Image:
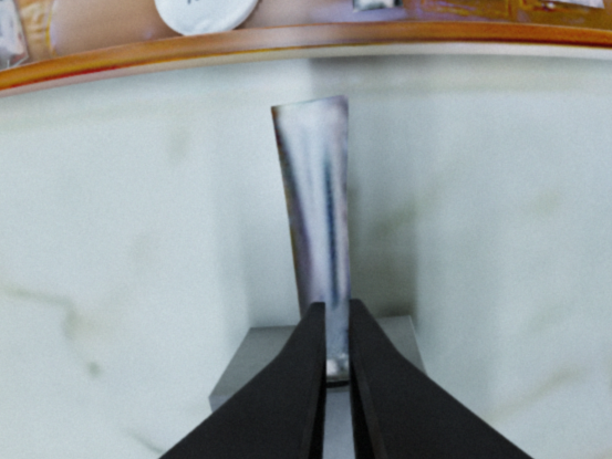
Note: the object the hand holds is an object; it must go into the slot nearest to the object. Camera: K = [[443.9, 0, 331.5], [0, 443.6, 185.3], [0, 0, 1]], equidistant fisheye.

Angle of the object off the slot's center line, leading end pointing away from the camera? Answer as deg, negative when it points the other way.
+15

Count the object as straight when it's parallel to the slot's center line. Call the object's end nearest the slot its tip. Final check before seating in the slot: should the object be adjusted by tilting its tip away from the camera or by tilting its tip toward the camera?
It should be adjusted by tilting its tip 15° toward the camera.

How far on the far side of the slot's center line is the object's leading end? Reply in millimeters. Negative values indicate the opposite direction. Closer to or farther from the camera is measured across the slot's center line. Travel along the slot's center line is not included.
-4.7

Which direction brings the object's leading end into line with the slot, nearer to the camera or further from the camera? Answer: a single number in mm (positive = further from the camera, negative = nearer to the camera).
+4.7

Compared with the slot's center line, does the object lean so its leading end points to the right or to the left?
left

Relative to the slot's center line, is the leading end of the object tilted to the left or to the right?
left
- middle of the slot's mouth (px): (334, 383)
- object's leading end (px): (333, 382)
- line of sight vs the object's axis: 45°
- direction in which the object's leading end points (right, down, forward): [0.06, 0.94, 0.33]
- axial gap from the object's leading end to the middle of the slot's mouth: 3.0 mm
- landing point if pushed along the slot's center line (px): (334, 390)
